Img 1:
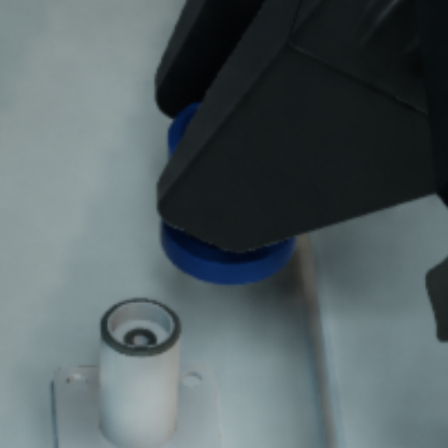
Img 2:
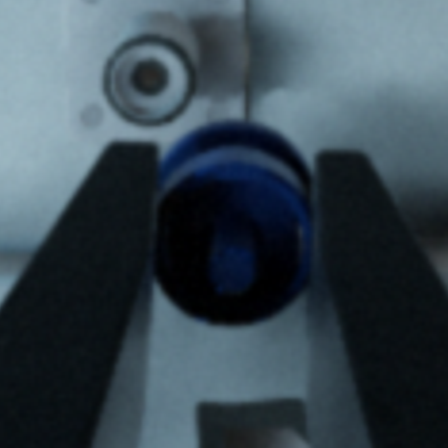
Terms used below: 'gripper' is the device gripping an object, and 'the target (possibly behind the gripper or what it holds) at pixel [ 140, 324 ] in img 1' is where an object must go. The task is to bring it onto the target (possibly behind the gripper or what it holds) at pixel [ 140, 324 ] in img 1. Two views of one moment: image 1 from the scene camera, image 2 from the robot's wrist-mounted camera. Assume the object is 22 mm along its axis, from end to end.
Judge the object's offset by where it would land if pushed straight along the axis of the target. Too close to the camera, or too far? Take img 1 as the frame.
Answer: Too far.

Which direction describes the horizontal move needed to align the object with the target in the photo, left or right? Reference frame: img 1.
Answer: Left

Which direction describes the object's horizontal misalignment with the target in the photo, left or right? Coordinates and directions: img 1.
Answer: Right
